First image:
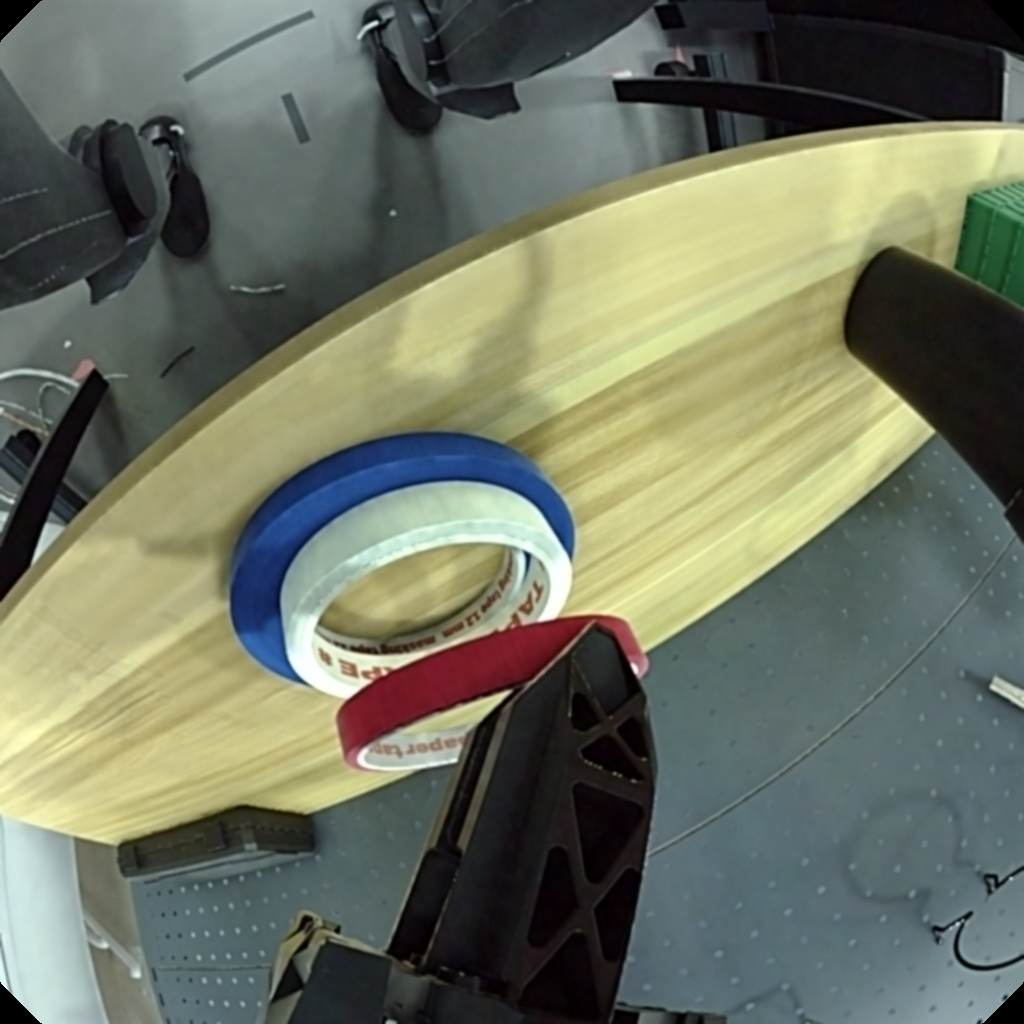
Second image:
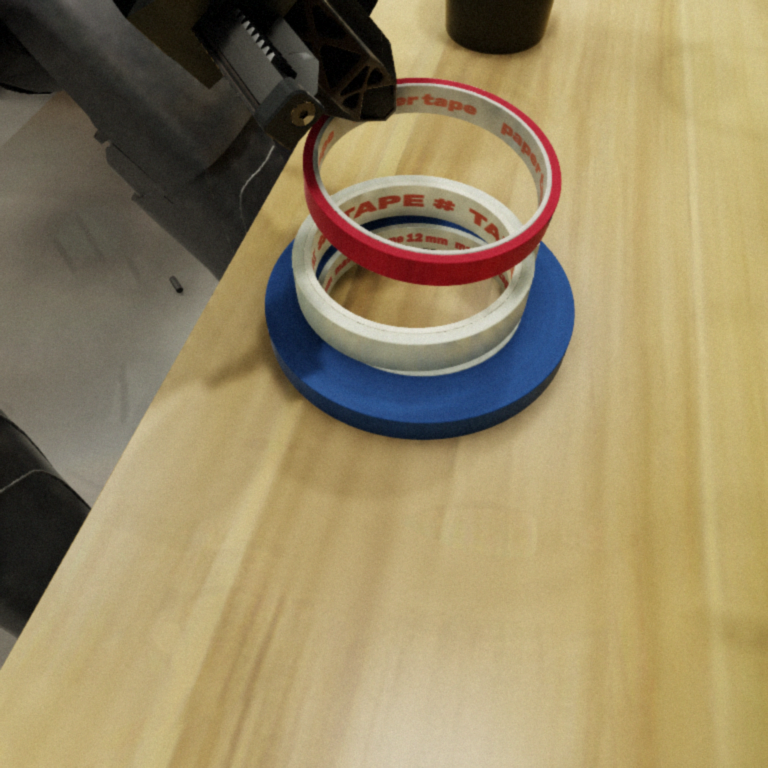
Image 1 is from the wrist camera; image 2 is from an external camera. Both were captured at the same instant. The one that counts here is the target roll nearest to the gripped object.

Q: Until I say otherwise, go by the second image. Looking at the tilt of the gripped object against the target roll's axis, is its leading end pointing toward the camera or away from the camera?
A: away
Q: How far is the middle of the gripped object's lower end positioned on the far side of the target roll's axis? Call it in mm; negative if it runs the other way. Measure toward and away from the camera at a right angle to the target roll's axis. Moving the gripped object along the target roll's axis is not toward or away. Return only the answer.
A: 6
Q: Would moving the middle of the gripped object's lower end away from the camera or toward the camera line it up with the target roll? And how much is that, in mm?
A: toward, 6 mm
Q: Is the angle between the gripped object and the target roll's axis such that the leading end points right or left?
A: left
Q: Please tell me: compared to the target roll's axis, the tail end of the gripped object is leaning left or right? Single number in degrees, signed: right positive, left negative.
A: 5
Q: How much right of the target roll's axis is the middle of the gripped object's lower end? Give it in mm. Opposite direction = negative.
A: 3
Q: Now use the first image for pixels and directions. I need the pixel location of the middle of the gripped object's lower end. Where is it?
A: (488, 690)
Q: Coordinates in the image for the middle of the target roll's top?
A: (440, 631)
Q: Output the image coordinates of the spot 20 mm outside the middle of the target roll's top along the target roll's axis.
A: (462, 688)
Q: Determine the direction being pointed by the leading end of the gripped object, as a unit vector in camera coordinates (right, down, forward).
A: [-0.33, -0.76, 0.56]
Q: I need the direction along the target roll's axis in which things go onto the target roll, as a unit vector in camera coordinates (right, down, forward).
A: [-0.39, -0.67, 0.64]
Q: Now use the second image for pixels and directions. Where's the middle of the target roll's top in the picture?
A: (416, 249)
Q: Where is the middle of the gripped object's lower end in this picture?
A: (428, 187)
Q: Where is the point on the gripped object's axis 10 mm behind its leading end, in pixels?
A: (432, 164)
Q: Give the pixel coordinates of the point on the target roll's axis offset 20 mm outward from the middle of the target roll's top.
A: (418, 205)
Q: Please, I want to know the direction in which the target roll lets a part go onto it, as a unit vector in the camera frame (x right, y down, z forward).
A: [0.00, 0.58, 0.81]
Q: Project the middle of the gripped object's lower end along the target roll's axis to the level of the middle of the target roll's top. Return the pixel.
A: (425, 238)
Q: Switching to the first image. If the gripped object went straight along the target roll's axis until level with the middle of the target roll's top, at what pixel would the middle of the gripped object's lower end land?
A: (460, 624)
